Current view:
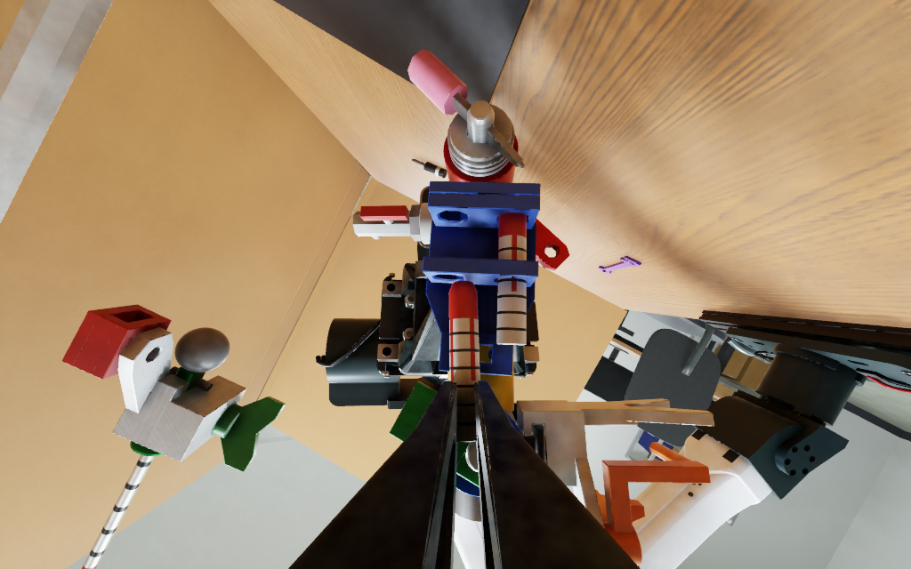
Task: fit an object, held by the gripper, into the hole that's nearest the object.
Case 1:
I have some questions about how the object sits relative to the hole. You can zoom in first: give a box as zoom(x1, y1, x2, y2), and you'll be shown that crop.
zoom(370, 230, 540, 400)
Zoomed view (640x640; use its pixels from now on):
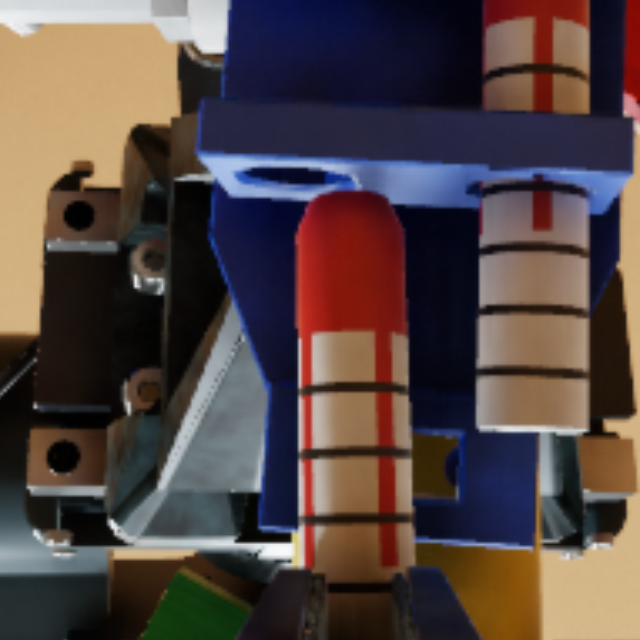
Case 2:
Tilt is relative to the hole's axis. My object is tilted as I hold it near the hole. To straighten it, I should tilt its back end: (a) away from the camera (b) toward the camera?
a
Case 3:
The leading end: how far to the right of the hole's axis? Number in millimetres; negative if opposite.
4.6
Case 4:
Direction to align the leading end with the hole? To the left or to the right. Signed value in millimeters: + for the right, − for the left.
-4.6
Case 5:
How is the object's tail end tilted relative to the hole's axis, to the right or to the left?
right
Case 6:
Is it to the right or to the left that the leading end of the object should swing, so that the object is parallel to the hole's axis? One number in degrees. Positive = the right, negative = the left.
4
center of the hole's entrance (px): (297, 179)
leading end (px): (349, 199)
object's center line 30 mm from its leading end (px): (357, 566)
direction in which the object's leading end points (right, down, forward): [-0.01, -0.97, 0.26]
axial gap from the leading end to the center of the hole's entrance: 1.9 mm
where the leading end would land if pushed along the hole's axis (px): (350, 177)
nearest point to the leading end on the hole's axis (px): (296, 200)
